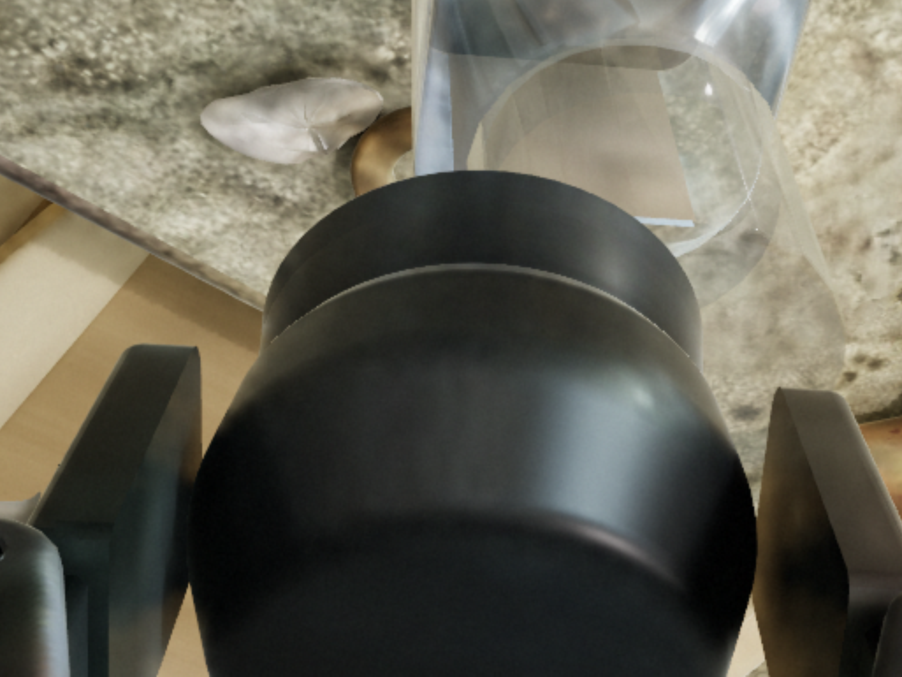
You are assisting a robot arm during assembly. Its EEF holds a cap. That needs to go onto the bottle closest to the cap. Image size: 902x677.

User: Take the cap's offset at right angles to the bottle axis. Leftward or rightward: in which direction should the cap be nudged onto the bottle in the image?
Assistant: Rightward
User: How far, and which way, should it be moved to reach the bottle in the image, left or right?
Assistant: 20 mm right
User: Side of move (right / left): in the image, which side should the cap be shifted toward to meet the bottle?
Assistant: Right
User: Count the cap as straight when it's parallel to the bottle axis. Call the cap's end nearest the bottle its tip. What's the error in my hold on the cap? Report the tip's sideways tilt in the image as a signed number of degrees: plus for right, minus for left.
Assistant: 4°
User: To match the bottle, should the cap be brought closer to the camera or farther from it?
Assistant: Farther
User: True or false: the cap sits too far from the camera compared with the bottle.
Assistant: False
